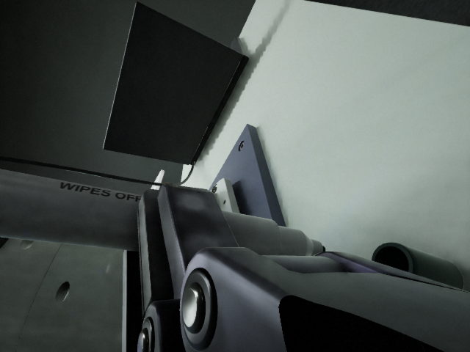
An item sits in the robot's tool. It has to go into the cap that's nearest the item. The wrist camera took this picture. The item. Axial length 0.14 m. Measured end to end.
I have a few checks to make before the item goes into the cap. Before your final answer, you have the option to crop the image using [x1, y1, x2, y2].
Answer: [210, 140, 410, 340]
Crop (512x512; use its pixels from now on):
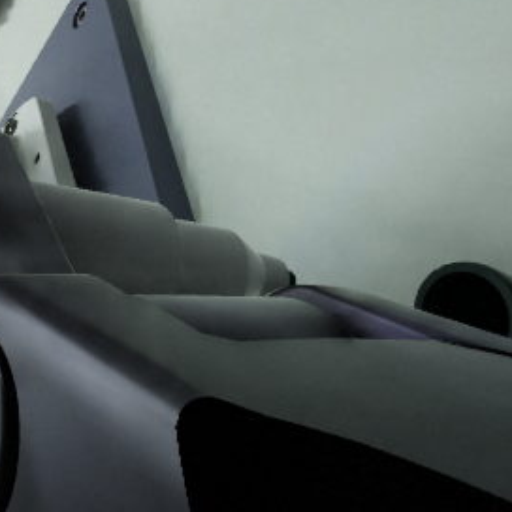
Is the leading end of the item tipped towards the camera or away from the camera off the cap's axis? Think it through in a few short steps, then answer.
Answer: If it were straight, the item would be seen about 47° from end-on
It's seen about 44° from end-on
Its back end leans 47 - 44 = 3° towards the camera, so its leading end points away from the camera
Answer: Away
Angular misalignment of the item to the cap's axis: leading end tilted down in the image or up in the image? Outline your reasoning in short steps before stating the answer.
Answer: Leading end at (292, 280)
30 mm back along its center line: (147, 259)
If it were straight, that would be at (145, 240)
The difference has a component of 16.9 px down in the image
At about 6.55 px/mm, that's 16.9 / 6.55 = 2.6 mm
Its back end leans asin(2.6 / 30) = 5° that way, so its leading end points up in the image
Answer: Up
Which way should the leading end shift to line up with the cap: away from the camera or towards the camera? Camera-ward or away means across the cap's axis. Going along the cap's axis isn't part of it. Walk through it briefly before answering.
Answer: Leading end at (292, 280), cap at (463, 316)
Gap along the axis ≈ 16.6 mm
Pushed straight in, it lands at (362, 299)
Its miss has a component of 102.2 px away from the camera
Scale that way ≈ 5.43 px/mm
Offset = 102.2 / 5.43 = 18.8 mm
Answer: Towards
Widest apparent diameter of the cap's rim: 97 px
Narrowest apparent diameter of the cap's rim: 85 px
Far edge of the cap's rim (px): (422, 306)
